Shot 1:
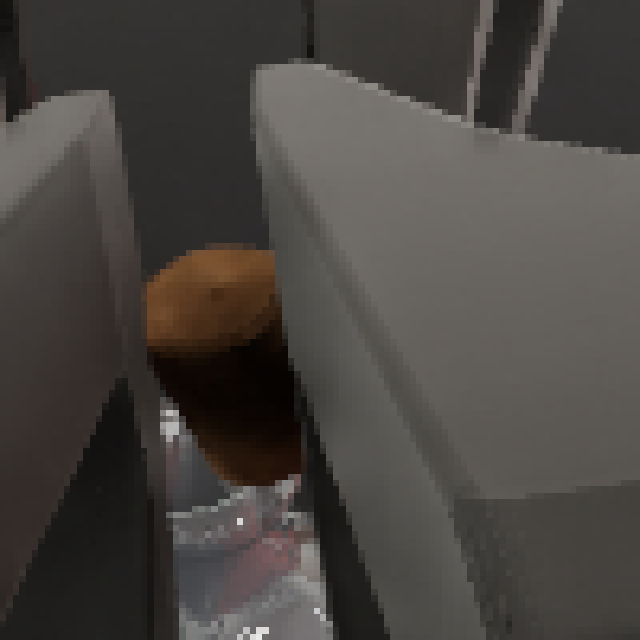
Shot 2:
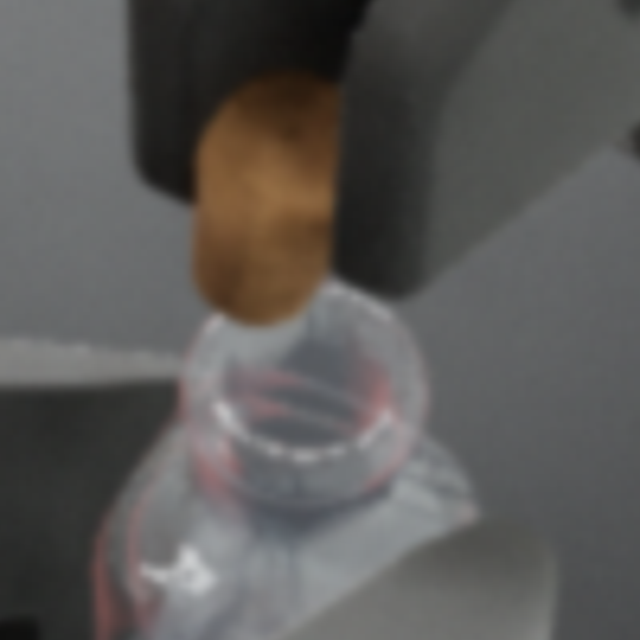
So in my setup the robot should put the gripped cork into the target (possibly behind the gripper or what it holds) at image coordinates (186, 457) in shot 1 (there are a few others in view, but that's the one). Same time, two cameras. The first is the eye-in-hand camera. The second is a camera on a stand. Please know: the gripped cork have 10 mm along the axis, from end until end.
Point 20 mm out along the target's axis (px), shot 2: (327, 15)
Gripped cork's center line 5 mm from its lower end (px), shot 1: (239, 375)
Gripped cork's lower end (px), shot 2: (248, 281)
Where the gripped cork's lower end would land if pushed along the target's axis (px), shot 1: (274, 475)
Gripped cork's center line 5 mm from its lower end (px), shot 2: (275, 210)

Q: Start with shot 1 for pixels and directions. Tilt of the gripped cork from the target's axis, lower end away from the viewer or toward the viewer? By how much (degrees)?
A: 2 deg away
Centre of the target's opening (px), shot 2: (306, 371)
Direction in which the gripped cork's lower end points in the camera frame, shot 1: [0.31, 0.84, 0.45]
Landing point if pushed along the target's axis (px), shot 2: (247, 299)

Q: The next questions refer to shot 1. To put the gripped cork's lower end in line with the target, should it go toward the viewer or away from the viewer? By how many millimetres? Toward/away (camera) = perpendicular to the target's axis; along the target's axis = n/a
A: 2.0 mm away

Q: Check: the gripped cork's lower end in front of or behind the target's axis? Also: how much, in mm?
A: 2.0 mm in front
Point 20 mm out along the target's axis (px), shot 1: (139, 94)
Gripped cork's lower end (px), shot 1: (272, 455)

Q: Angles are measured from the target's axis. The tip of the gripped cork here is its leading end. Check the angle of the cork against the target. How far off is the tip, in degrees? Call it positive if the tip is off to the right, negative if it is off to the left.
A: +12°

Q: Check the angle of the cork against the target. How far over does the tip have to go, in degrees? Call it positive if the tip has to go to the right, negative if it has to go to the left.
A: -12°

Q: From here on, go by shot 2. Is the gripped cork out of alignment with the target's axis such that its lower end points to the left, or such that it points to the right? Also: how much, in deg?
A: 12 deg left

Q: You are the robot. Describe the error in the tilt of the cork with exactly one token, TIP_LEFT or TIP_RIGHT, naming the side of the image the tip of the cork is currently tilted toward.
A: TIP_LEFT

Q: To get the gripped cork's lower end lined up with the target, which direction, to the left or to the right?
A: Right

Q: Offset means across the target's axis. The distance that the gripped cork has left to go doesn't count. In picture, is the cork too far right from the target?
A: No
